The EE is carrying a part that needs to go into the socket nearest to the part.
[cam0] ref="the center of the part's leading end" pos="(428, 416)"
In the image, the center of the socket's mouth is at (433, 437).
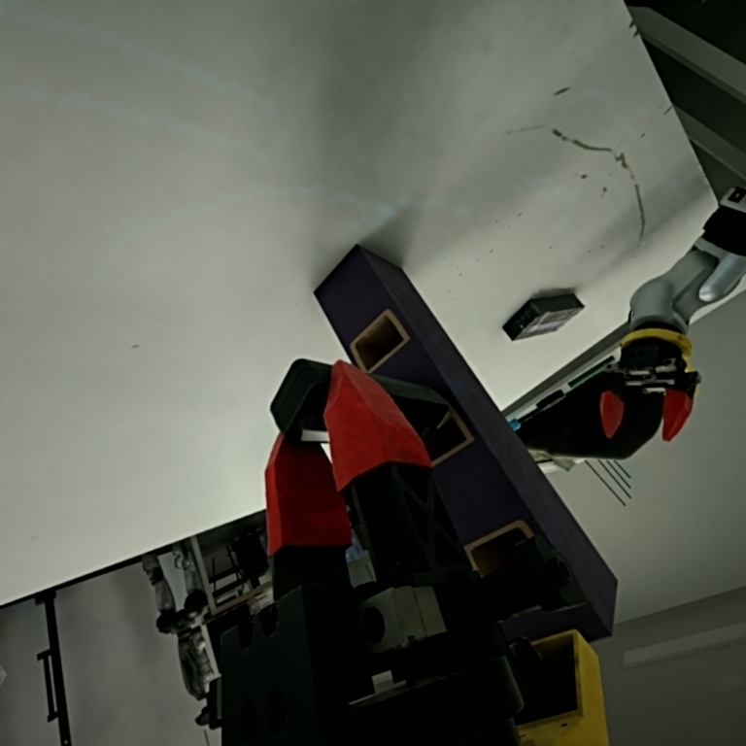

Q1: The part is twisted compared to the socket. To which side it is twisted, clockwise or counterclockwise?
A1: Counterclockwise

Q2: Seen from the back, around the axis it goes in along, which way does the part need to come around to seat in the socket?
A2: Clockwise

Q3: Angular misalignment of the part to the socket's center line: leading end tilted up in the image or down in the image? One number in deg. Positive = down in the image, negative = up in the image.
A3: +7

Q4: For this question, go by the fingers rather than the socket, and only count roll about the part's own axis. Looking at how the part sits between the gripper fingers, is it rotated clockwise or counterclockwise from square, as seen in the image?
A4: Counterclockwise

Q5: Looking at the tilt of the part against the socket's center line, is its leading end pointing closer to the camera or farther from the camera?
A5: closer

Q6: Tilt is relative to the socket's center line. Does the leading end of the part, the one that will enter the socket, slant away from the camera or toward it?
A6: toward

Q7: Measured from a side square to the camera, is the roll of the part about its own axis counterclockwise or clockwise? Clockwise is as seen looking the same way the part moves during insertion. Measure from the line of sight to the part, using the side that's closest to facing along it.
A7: clockwise

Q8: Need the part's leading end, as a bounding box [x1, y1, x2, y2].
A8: [406, 387, 452, 444]

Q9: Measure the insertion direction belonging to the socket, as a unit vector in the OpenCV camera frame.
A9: [0.58, 0.06, 0.81]

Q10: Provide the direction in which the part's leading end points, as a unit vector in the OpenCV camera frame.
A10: [0.67, 0.16, 0.72]

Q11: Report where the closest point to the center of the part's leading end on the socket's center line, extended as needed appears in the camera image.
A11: (429, 438)

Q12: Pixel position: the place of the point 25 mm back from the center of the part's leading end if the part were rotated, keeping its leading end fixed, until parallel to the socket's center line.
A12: (404, 417)

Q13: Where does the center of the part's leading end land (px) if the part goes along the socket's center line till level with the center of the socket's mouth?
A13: (431, 415)
